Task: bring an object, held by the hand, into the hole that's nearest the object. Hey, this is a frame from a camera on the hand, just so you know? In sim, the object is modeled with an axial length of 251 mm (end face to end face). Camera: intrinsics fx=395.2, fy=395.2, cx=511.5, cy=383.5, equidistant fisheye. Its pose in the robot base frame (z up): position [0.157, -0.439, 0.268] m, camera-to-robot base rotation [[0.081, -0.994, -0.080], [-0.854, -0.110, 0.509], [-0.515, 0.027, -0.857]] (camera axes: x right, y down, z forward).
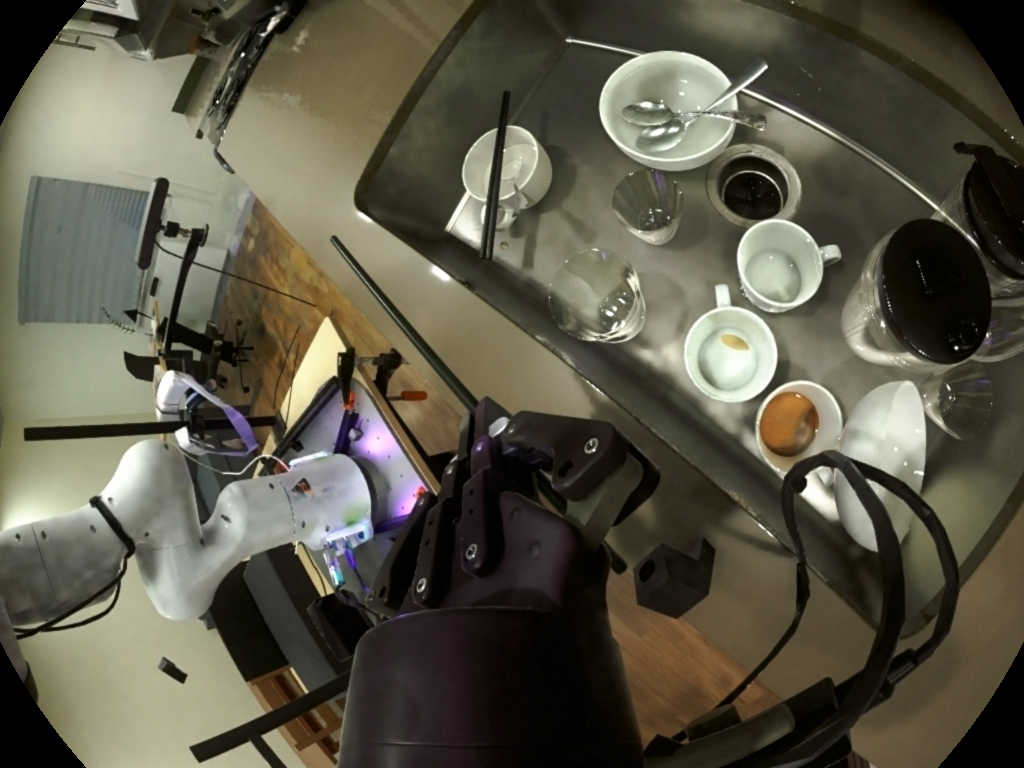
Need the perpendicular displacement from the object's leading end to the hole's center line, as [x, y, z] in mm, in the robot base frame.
[4.6, -1.3, -2.2]
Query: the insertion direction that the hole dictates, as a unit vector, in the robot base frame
[-0.44, -0.75, -0.48]
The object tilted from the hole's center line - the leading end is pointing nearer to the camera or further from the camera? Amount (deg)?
0°
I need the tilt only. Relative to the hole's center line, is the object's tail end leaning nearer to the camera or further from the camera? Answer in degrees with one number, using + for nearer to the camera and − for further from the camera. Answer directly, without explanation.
0
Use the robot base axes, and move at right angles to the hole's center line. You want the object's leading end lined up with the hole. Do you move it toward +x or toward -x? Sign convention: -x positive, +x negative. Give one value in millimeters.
-4.6
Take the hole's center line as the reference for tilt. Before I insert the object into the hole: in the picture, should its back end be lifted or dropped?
Dropped
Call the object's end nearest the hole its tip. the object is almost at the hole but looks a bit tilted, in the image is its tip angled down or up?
its tip is angled down.
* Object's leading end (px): (623, 570)
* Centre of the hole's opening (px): (646, 570)
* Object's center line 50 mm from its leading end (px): (566, 509)
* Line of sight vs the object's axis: 61°
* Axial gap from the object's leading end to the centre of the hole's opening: 14.4 mm
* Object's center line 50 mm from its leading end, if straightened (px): (547, 534)
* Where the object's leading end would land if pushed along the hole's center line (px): (642, 578)
